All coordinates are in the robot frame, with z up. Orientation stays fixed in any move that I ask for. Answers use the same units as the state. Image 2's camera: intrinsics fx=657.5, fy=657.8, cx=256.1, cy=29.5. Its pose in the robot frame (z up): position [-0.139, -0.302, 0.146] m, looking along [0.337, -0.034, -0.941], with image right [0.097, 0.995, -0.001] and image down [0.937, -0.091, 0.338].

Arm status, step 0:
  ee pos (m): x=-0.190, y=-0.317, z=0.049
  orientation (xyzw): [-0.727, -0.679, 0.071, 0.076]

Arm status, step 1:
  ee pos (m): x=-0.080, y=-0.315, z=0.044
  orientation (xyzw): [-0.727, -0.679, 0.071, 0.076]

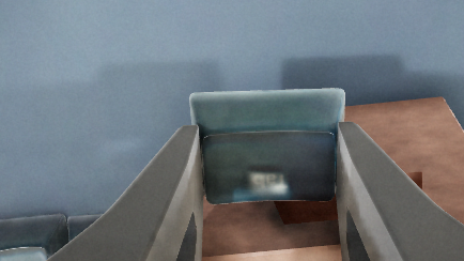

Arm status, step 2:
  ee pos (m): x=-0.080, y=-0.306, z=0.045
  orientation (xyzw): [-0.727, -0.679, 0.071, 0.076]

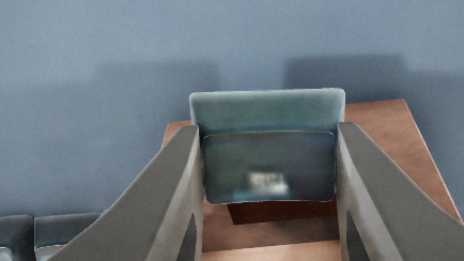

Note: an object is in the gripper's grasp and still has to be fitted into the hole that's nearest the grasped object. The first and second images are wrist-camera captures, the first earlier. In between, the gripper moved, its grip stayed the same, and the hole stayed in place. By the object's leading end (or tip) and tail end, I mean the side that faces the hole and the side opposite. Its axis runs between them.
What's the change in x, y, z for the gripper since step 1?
x=0.000, y=0.009, z=0.001
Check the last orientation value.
[-0.727, -0.679, 0.071, 0.076]
